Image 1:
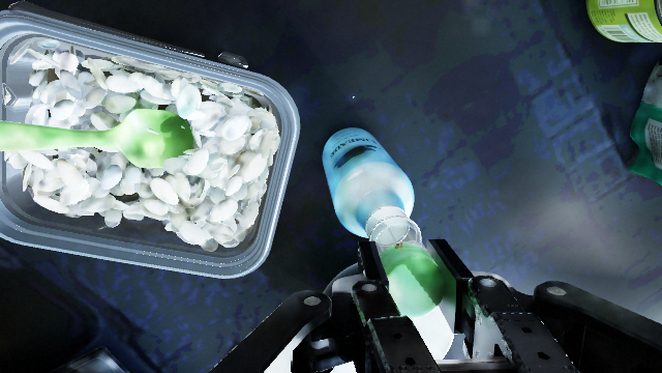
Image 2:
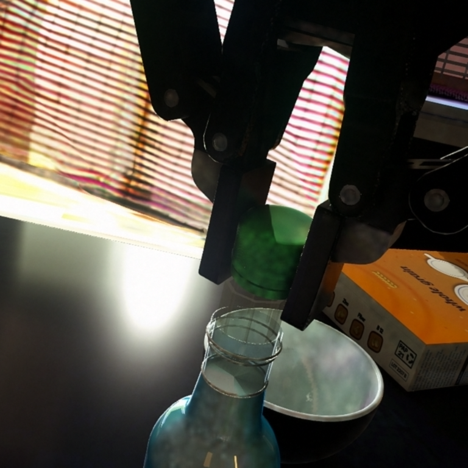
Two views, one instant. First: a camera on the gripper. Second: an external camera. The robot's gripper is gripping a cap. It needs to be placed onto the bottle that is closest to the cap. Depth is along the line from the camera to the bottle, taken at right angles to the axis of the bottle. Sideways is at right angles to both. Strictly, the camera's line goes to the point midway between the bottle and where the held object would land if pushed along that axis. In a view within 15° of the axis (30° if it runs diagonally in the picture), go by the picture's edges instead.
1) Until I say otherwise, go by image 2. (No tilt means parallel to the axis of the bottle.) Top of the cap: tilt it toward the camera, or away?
Away
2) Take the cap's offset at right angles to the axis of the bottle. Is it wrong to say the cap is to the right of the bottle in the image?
No
